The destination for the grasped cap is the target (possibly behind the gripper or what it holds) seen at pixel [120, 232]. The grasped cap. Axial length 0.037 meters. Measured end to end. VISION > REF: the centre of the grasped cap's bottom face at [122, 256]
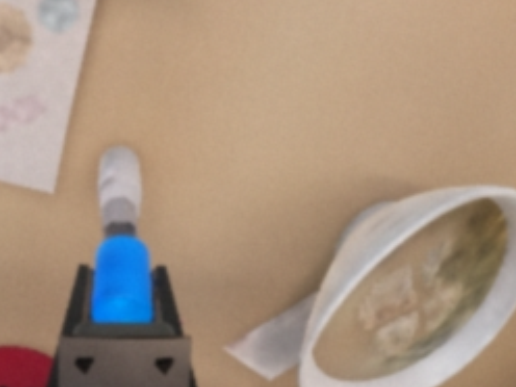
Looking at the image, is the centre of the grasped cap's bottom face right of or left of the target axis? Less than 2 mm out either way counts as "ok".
ok
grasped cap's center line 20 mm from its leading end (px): [122, 286]
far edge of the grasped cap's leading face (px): [122, 275]
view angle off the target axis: 34 degrees
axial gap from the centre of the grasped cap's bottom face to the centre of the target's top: 24.5 mm
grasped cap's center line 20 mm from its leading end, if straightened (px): [123, 285]
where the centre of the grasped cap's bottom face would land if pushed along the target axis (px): [121, 226]
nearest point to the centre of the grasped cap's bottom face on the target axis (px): [121, 261]
